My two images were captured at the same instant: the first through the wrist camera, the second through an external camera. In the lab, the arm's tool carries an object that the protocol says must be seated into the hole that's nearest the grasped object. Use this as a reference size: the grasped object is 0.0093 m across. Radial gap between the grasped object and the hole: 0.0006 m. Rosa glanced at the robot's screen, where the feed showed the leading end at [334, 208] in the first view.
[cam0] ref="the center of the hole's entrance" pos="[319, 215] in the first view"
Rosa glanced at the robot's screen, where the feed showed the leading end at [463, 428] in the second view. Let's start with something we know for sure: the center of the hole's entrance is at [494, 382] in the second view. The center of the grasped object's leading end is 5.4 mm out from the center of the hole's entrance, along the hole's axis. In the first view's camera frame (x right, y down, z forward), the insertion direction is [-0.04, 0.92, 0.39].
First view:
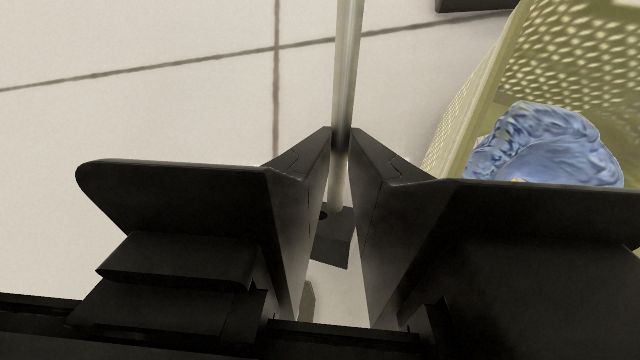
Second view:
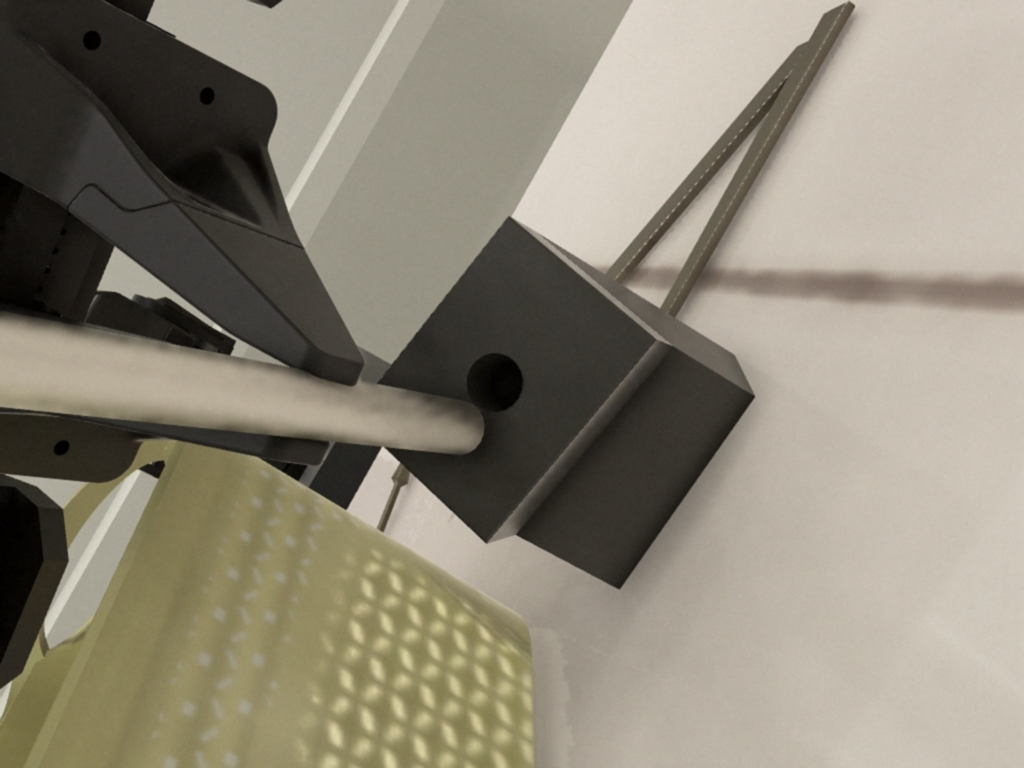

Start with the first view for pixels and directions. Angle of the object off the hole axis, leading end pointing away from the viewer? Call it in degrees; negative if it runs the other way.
9.6
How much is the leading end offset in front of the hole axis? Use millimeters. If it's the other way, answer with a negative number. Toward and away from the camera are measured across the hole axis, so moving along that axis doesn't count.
0.2
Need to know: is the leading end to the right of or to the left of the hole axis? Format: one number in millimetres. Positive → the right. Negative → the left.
9.0
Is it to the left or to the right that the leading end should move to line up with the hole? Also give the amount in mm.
Left, 9.0 mm
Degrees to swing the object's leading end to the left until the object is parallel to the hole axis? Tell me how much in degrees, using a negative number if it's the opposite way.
0.1
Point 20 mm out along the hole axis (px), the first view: [320, 184]
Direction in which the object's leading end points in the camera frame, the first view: [-0.02, 0.85, 0.53]
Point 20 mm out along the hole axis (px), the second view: [455, 378]
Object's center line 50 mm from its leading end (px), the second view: [286, 401]
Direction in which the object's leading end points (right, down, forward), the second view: [0.44, 0.11, 0.89]
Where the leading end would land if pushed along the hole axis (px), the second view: [473, 428]
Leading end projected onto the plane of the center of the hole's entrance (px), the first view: [333, 216]
